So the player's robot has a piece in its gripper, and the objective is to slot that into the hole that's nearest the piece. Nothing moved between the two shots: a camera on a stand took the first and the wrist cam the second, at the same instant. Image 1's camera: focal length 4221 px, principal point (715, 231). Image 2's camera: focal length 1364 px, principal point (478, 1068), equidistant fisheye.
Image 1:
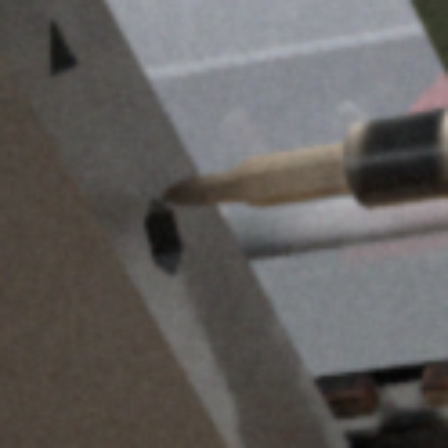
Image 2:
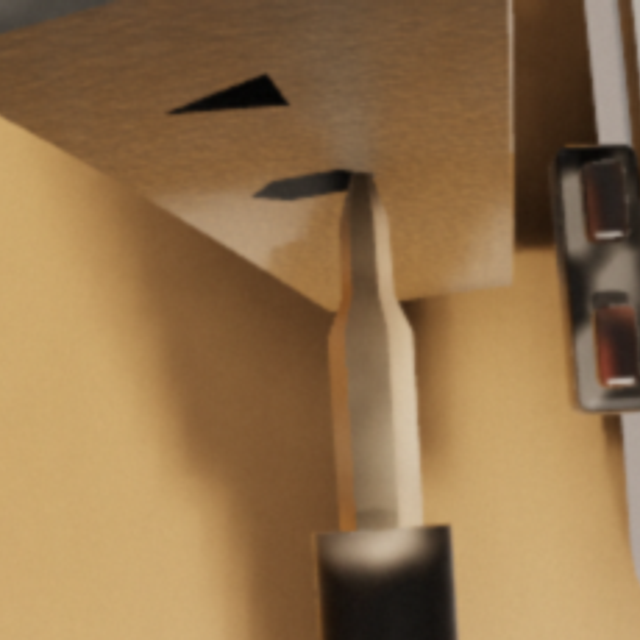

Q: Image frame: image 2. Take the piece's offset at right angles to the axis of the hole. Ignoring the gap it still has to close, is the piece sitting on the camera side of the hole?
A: Yes

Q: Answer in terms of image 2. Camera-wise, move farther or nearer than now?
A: Farther

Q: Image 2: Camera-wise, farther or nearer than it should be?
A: Nearer

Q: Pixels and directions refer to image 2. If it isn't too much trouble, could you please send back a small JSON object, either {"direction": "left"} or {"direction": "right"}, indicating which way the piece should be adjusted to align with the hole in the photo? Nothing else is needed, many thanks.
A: {"direction": "left"}

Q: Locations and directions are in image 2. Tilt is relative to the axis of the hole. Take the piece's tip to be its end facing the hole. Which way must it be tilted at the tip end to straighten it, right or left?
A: left
